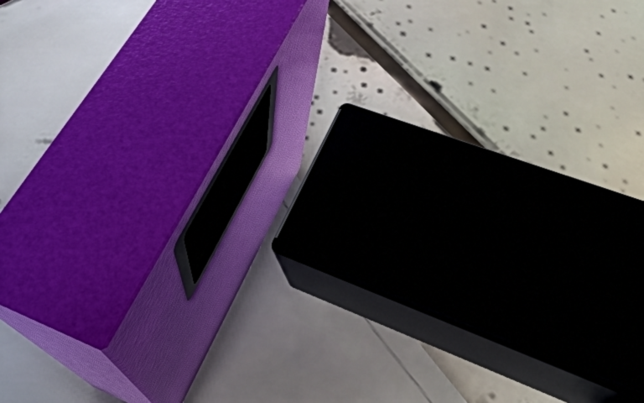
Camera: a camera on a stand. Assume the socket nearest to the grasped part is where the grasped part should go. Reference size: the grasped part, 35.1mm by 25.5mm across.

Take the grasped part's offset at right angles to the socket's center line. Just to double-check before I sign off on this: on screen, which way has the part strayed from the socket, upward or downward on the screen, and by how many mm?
Upward, 5.2 mm
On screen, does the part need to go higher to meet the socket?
No
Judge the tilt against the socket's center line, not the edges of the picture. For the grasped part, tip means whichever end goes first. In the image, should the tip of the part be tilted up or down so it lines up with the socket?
up
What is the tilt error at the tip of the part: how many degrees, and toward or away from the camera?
10° away from the camera
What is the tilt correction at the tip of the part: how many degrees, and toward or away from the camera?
10° toward the camera
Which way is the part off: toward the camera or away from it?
Toward the camera, 5.7 mm.
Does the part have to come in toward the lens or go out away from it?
out
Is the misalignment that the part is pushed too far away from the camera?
No
